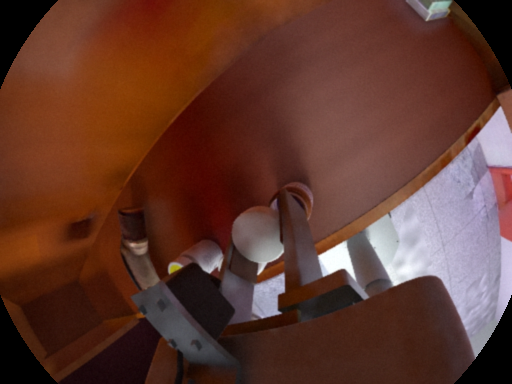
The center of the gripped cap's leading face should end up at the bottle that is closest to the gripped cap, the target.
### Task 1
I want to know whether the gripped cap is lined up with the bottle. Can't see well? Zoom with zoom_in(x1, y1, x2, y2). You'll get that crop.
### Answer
zoom_in(220, 180, 340, 300)
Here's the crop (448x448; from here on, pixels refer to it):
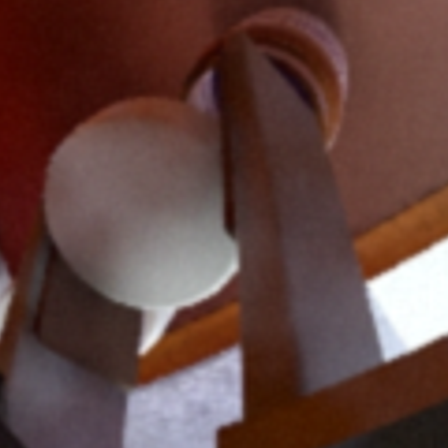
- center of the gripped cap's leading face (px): [159, 195]
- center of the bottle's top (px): [248, 126]
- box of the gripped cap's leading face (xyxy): [67, 96, 260, 283]
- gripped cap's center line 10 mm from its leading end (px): [140, 217]
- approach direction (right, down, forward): [0.31, -0.14, 0.94]
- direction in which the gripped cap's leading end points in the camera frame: [0.35, -0.19, 0.92]
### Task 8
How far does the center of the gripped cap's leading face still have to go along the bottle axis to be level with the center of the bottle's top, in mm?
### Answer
Hard to tell from this far: probably 12 to 28 mm. A closer look would help.
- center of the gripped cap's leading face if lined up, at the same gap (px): [227, 159]
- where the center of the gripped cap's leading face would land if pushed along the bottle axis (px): [190, 158]
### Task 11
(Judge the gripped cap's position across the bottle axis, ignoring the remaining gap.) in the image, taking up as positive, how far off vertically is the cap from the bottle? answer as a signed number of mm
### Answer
-7.9 mm
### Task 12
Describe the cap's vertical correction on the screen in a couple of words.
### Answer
Move it up
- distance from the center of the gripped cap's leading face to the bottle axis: 14.5 mm
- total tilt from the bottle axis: 4 degrees
